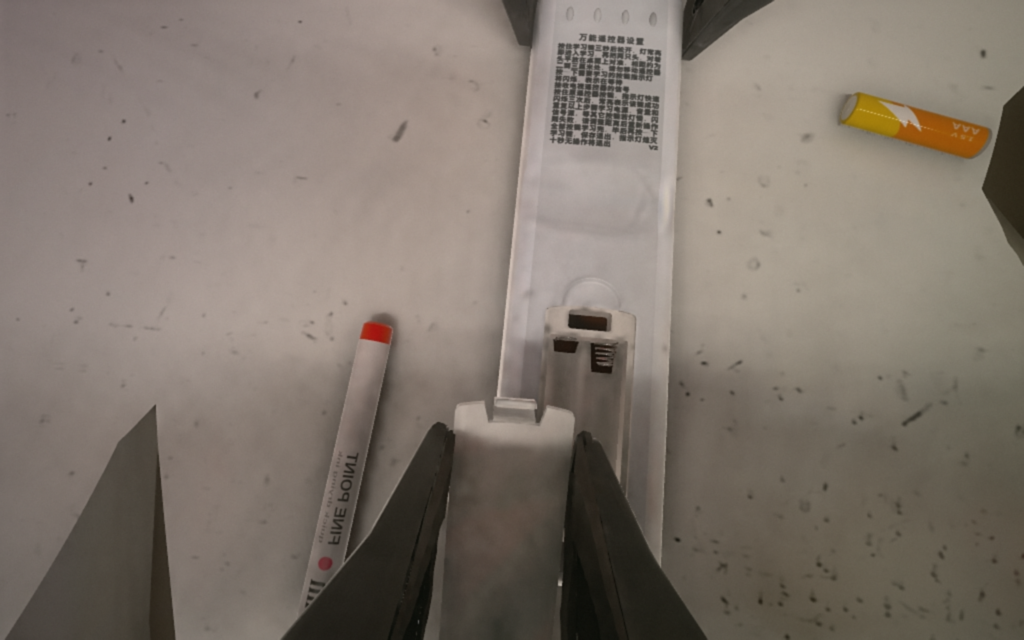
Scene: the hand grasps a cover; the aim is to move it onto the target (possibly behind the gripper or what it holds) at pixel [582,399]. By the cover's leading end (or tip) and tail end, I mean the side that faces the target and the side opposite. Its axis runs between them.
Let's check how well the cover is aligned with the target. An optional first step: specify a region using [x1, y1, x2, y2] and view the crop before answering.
[240, 30, 850, 640]
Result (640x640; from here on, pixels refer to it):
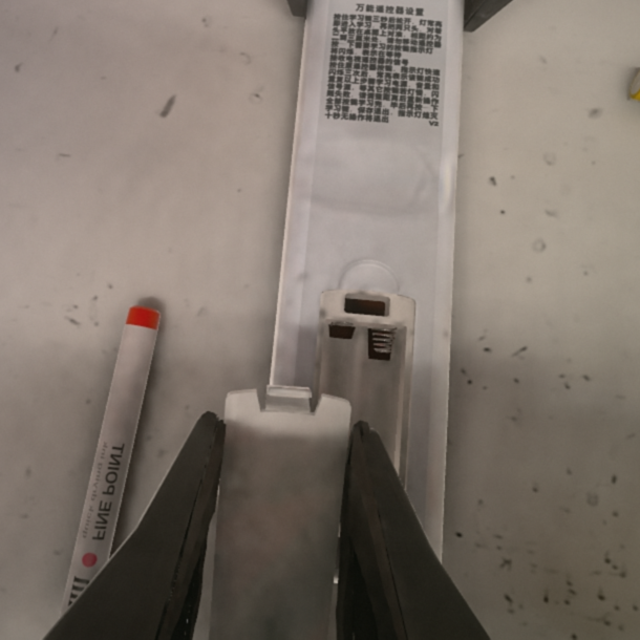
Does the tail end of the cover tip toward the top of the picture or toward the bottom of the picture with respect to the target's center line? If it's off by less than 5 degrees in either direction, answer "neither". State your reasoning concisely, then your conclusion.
Leading end at (287, 389)
10 mm back along its center line: (289, 404)
If it were straight, that would be at (287, 389)
The difference has a component of 14.7 px toward the bottom of the picture
At about 5.17 px/mm, that's 14.7 / 5.17 = 2.8 mm
Its tail end leans asin(2.8 / 10) = 16° that way, so its leading end points toward the top of the picture
Final answer: Down
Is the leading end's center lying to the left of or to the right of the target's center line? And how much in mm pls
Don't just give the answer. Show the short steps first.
Leading end at (287, 389), target at (358, 388)
Gap along the axis ≈ 25.1 mm
Pushed straight on, it lands at (287, 388)
Its miss has a component of 71.3 px to the left
Scale that way ≈ 3.85 px/mm
Offset = 71.3 / 3.85 = 18.5 mm
Final answer: Left, 18.5 mm
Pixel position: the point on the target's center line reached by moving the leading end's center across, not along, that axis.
(373, 388)
